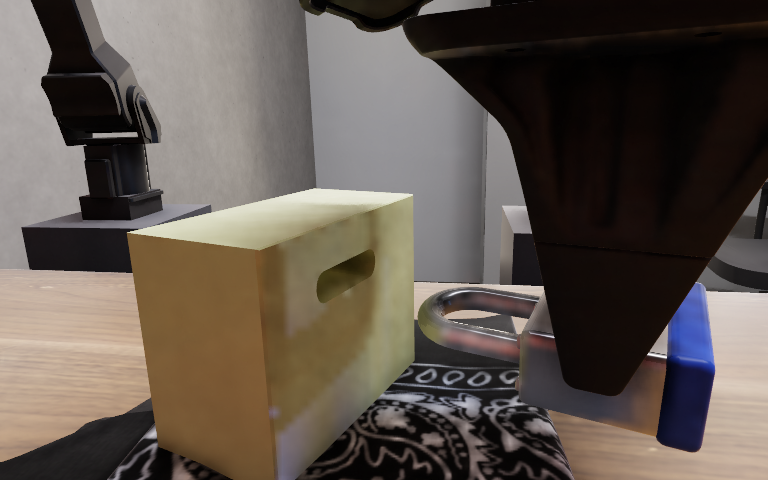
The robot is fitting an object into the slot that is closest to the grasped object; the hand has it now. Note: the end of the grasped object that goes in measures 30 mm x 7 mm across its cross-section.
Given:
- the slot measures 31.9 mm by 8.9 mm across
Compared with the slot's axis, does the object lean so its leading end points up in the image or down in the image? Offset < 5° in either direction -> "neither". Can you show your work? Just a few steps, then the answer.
Leading end at (421, 307)
50 mm back along its center line: (607, 341)
If it were straight, that would be at (607, 338)
The difference has a component of 3.2 px down in the image
At about 4.08 px/mm, that's 3.2 / 4.08 = 0.8 mm
Its rear end leans asin(0.8 / 50) = 1° that way, so its leading end points up in the image
Answer: neither
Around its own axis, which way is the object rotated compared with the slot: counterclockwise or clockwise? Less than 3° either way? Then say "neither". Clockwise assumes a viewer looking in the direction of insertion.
Counterclockwise
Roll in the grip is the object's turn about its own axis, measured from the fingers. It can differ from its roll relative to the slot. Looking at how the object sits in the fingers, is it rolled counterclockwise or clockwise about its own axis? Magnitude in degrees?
Counterclockwise, 8°
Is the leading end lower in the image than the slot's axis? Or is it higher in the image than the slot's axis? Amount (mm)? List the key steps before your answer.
Leading end at (421, 307), slot at (348, 274)
Gap along the axis ≈ 18.5 mm
Pushed straight in, it lands at (366, 298)
Its miss has a component of 20.7 px down in the image
Scale that way ≈ 3.37 px/mm
Offset = 20.7 / 3.37 = 6.1 mm
Answer: Lower, 6.1 mm
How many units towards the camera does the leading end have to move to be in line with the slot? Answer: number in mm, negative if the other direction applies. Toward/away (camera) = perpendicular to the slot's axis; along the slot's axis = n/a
13.3
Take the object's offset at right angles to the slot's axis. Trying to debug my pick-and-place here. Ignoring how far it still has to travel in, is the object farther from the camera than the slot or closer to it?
Farther
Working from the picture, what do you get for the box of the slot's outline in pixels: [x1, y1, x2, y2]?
[316, 249, 375, 303]
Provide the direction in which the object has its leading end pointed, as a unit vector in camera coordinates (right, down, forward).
[-0.88, -0.11, 0.47]
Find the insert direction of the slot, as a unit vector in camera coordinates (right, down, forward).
[-0.88, -0.09, 0.46]
